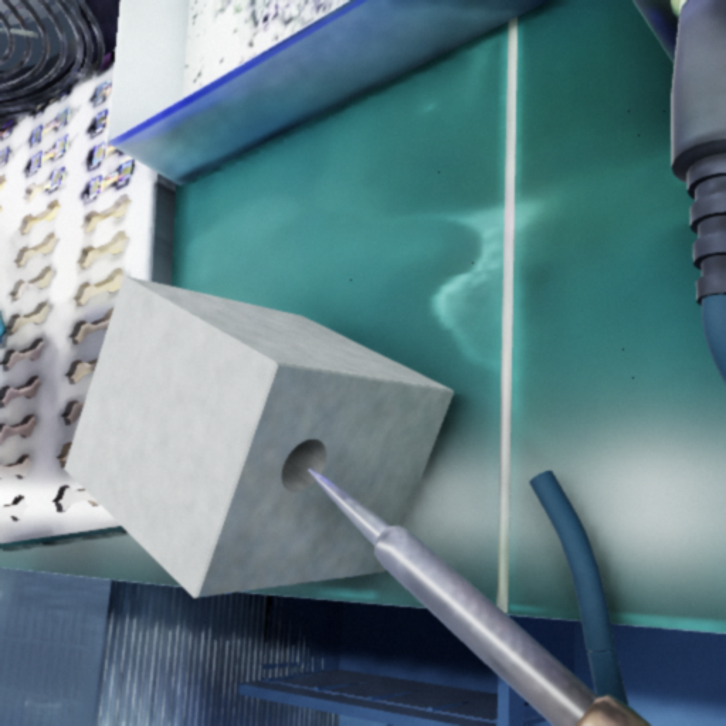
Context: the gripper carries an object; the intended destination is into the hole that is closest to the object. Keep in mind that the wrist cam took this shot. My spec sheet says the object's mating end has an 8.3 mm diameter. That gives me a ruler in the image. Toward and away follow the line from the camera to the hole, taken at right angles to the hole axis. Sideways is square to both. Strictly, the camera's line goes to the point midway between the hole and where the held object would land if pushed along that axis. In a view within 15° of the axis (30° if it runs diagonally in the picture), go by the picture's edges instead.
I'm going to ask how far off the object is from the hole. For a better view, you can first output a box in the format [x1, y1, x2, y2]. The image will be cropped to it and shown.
[220, 400, 380, 560]
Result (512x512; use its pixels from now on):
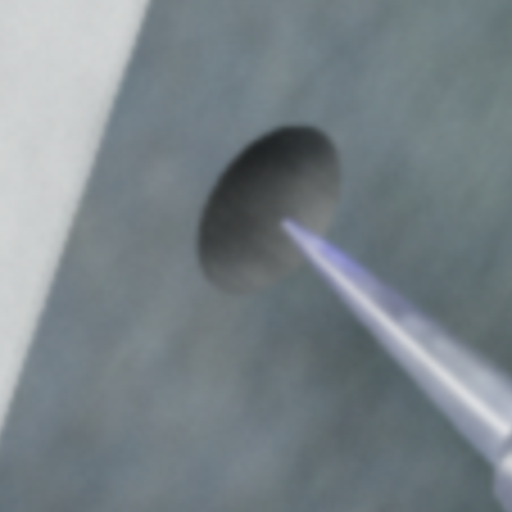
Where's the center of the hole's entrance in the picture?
[271, 210]
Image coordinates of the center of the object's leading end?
[285, 221]
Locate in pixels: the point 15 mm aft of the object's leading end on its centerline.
[453, 373]
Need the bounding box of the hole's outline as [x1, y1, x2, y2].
[197, 125, 341, 294]
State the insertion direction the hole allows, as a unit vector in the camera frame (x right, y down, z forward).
[-0.68, -0.35, 0.64]
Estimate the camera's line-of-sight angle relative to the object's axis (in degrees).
64°
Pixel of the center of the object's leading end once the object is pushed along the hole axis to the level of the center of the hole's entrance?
[272, 212]
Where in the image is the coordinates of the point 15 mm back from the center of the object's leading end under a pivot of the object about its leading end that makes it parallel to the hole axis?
[449, 333]
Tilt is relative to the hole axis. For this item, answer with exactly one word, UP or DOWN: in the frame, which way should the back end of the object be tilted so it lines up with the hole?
UP
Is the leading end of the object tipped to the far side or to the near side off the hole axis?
near side
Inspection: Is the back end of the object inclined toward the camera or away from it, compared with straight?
The back end is inclined 13° away from the camera.
